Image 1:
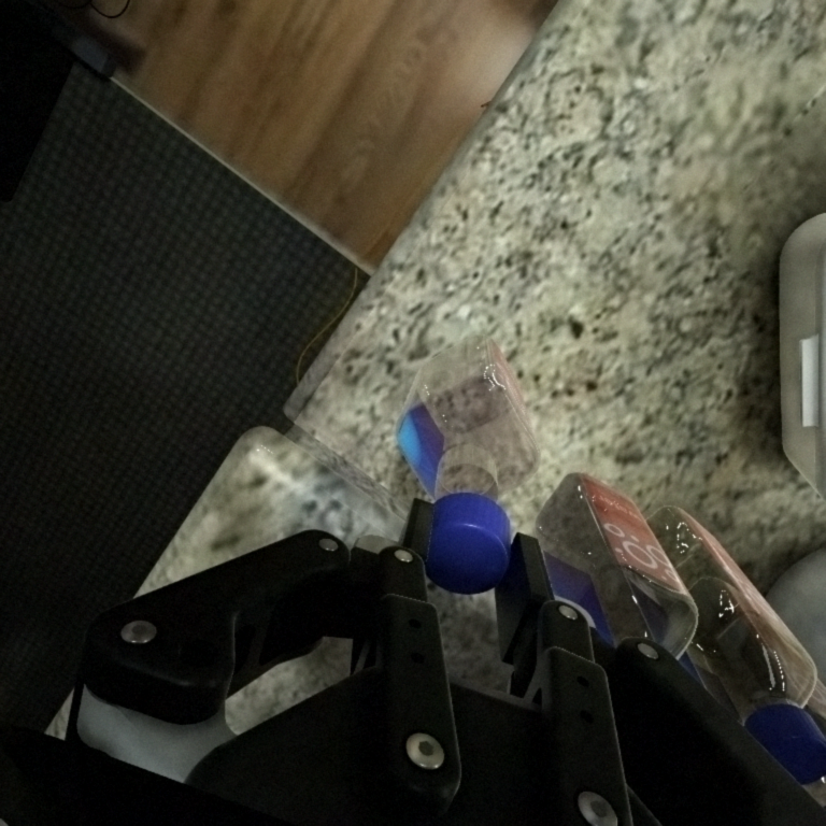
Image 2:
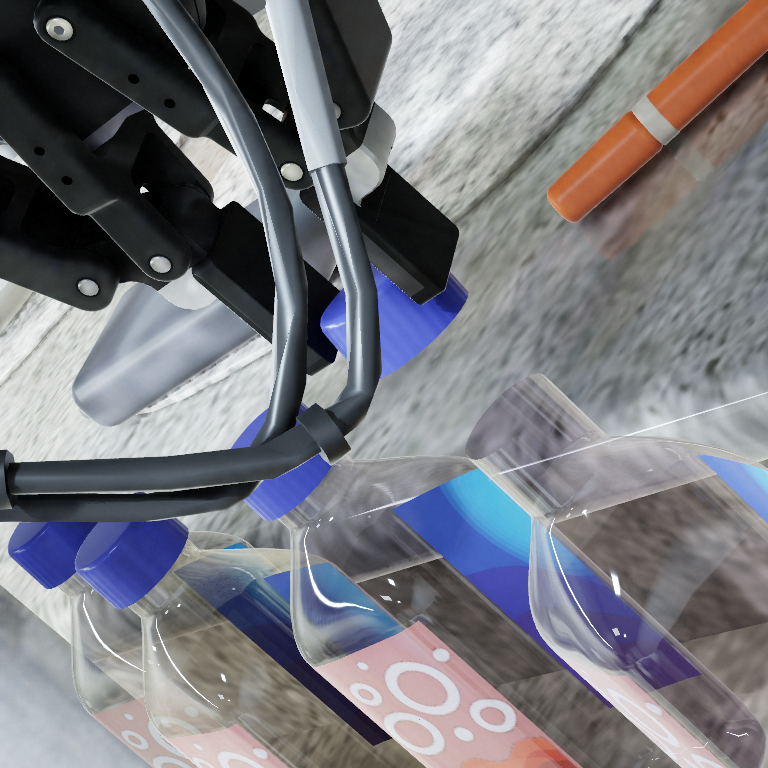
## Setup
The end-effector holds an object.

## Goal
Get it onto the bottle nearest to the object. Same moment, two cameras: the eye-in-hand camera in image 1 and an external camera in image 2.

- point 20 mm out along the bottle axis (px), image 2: [445, 359]
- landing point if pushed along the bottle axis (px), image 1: [467, 492]
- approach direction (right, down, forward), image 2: [0.70, 0.65, 0.31]
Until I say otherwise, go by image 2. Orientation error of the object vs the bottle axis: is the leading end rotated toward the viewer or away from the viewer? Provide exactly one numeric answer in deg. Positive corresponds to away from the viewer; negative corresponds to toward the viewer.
-5
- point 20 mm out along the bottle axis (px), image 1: [465, 517]
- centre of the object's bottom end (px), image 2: [416, 335]
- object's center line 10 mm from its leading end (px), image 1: [464, 548]
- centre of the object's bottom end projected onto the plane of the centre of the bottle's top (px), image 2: [504, 418]
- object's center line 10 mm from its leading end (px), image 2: [387, 302]
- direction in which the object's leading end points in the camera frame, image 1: [0.16, -0.41, 0.90]
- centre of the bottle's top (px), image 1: [466, 492]
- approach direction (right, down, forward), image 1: [0.11, -0.31, 0.94]
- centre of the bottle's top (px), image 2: [506, 416]
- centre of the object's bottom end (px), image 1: [466, 529]
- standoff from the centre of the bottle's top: 29 mm
